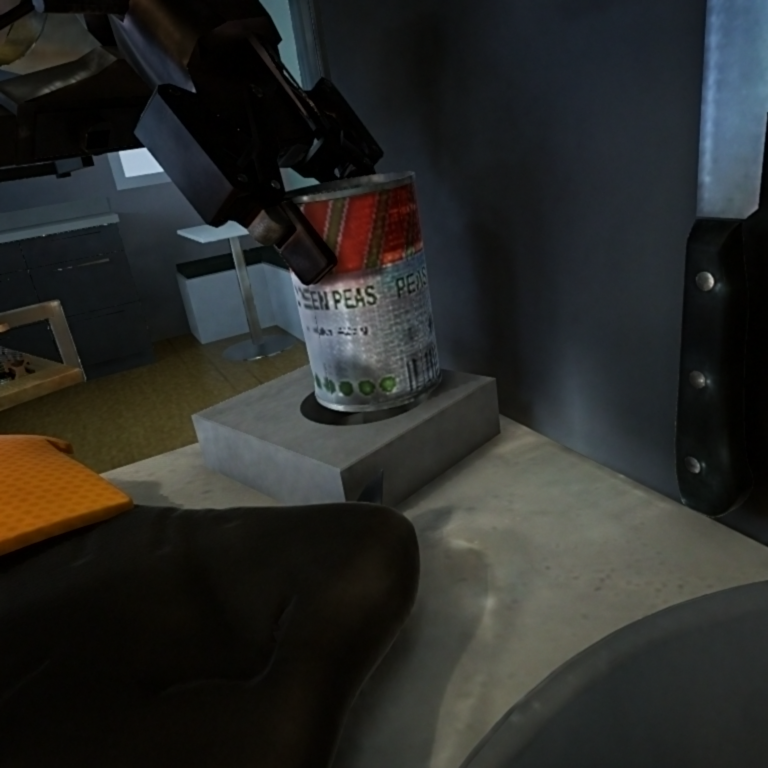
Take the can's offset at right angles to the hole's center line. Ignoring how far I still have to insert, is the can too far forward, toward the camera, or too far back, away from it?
It's too far back.
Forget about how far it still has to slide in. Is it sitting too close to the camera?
No
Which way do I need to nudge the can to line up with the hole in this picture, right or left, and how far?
Left, 8.9 mm
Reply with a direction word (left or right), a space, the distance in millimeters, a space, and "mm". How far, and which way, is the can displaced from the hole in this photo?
right 8.9 mm
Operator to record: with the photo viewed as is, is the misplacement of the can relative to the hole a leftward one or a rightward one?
Rightward
